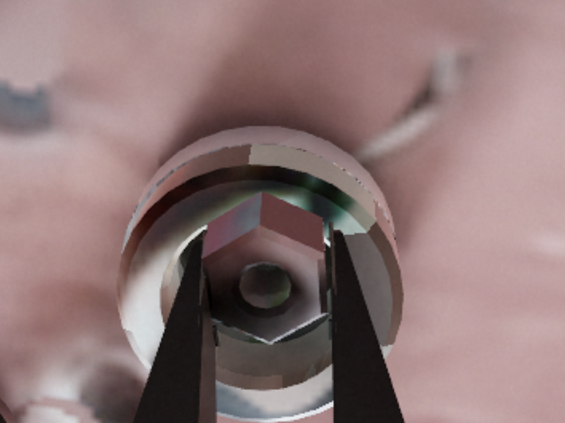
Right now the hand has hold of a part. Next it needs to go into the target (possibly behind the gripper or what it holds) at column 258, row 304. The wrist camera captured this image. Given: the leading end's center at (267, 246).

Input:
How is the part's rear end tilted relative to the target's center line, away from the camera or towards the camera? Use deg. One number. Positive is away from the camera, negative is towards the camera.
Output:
5

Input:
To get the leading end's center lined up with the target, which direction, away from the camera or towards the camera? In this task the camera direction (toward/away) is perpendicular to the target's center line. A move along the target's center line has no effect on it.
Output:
Away

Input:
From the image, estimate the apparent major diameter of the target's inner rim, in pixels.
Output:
193 px

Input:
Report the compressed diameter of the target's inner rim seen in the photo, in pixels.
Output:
171 px

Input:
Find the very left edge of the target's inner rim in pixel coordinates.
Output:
(162, 290)

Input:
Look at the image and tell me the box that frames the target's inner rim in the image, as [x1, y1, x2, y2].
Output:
[162, 215, 355, 387]

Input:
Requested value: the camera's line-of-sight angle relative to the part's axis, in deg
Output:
30°

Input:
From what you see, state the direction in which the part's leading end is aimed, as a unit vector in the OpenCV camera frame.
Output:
[0.06, -0.44, 0.90]

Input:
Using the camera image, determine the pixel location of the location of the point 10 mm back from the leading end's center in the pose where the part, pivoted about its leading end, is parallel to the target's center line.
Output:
(262, 282)

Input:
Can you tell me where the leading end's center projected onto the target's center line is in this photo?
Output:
(255, 327)

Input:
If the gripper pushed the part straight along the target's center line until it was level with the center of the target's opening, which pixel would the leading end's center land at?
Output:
(270, 225)

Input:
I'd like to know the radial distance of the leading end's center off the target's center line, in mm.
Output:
11.4 mm
